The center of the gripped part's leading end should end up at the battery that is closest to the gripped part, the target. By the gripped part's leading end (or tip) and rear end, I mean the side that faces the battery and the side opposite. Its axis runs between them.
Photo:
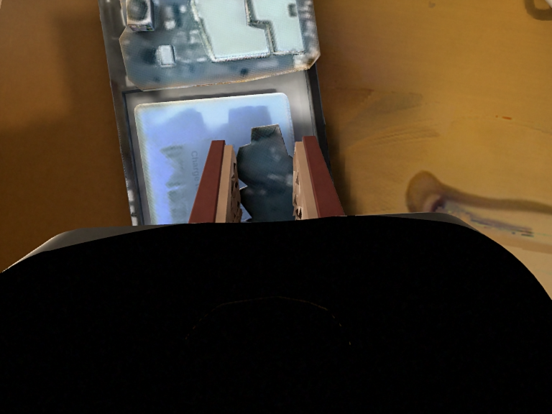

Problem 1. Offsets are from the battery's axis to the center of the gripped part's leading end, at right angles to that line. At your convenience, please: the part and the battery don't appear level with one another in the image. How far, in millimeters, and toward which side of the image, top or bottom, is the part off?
Toward the bottom, 1.2 mm
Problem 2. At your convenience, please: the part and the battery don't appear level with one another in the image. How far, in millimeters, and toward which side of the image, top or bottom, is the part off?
Toward the bottom, 1.2 mm
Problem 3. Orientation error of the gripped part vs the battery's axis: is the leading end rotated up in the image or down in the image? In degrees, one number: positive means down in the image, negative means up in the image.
-7
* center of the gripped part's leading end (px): [270, 206]
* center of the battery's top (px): [225, 202]
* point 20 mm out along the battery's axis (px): [215, 202]
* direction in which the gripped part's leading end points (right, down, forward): [-0.03, -0.15, 0.99]
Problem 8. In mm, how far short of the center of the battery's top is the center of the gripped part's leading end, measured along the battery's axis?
Unclear from nearly end-on: probably 8 to 21 mm. A side view would help.
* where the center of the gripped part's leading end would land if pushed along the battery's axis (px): [270, 205]
